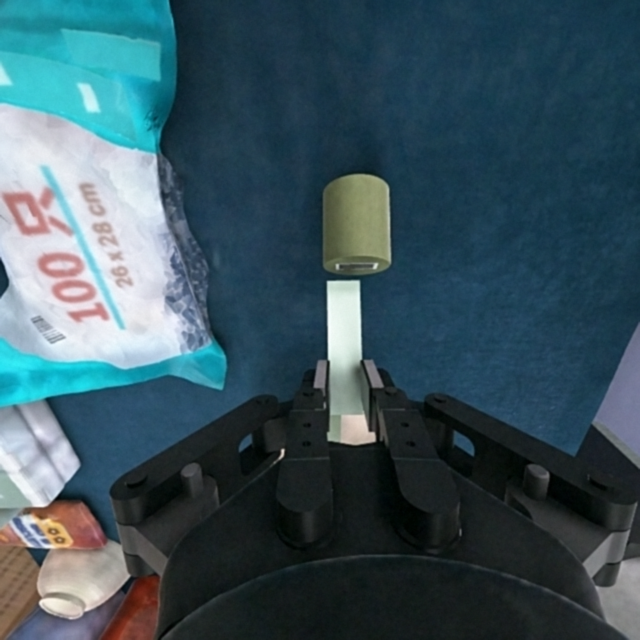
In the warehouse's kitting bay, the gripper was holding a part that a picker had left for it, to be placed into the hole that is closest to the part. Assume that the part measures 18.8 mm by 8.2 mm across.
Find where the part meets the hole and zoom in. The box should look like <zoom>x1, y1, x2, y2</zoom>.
<zoom>250, 170, 450, 370</zoom>
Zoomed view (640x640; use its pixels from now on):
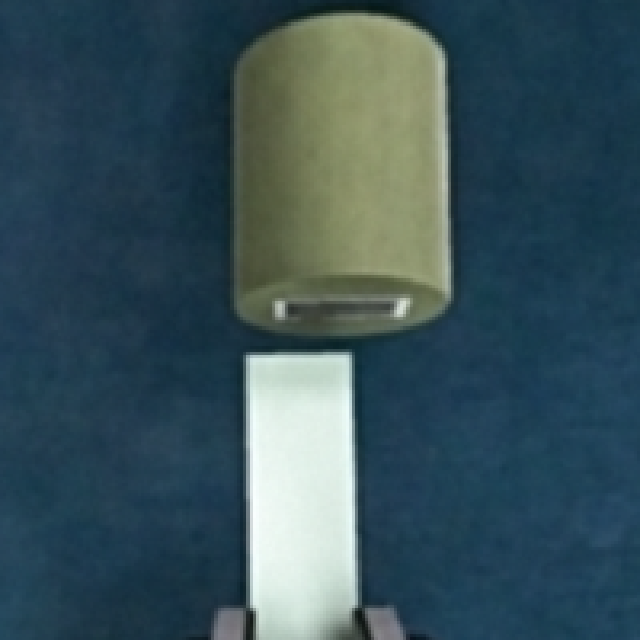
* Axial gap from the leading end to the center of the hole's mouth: 8.9 mm
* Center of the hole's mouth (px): [340, 308]
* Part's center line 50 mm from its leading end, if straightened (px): [299, 630]

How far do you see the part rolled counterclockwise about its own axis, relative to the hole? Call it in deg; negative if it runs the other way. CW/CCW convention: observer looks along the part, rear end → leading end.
-3

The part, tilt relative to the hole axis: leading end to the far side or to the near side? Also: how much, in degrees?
0°

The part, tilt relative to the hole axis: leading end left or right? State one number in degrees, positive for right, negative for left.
-1

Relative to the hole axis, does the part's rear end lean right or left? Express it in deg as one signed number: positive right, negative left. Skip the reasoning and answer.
1
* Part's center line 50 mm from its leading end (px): [303, 630]
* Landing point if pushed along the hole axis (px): [297, 313]
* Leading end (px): [297, 359]
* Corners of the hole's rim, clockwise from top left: [284, 301], [399, 299], [393, 315], [285, 317]
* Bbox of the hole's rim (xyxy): [284, 299, 399, 317]

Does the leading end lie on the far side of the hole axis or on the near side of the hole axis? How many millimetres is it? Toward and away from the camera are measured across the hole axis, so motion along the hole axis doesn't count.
Far side, 2.3 mm

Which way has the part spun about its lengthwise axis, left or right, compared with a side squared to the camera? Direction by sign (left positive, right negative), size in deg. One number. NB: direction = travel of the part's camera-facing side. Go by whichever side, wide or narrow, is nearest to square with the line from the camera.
-4
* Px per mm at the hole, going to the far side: 1.6
